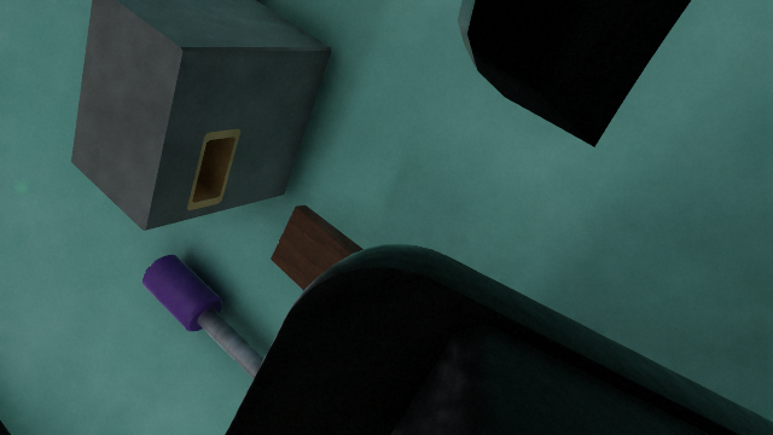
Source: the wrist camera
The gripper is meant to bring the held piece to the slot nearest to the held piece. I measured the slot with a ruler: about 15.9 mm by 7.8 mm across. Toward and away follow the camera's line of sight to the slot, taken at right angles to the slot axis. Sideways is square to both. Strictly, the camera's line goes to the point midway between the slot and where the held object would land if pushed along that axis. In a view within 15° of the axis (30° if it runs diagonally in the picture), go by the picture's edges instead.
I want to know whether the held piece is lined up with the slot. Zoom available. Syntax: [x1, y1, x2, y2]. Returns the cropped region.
[150, 70, 370, 290]
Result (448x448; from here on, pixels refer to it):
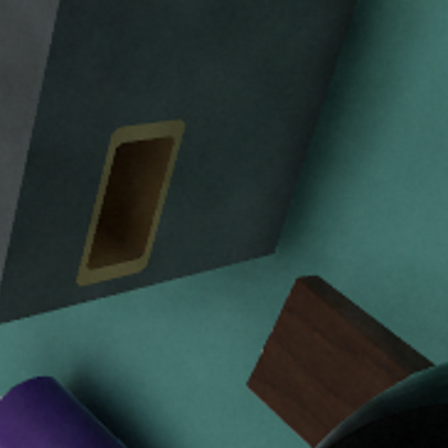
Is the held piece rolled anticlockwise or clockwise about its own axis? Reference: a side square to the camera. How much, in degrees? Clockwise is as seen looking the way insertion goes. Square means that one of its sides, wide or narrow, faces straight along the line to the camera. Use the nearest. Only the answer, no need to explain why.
30 degrees anticlockwise
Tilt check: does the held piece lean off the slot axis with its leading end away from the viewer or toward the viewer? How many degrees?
1 degree toward
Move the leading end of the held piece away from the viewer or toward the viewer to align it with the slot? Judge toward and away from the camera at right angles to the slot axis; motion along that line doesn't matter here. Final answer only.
toward
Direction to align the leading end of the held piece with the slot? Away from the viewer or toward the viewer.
toward
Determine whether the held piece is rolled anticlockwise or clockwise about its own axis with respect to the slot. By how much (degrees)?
9 degrees clockwise
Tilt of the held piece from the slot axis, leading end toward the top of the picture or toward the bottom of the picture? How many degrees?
0 degrees
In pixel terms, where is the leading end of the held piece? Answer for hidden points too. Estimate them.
[279, 329]
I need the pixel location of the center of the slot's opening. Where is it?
[130, 203]
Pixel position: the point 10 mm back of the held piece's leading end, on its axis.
[346, 386]
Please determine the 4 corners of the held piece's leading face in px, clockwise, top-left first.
[294, 274], [317, 271], [265, 381], [241, 386]
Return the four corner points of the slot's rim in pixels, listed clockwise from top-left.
[116, 143], [176, 135], [142, 258], [85, 271]
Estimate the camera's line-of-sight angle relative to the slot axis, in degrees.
52
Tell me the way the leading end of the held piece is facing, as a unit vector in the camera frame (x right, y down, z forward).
[-0.74, -0.56, 0.38]
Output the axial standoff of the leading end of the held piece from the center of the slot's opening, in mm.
22.0
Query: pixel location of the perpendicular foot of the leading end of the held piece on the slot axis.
[267, 316]
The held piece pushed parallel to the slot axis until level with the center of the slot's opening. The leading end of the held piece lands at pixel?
[144, 218]
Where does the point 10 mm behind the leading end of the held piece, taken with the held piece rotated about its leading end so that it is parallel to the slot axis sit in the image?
[346, 385]
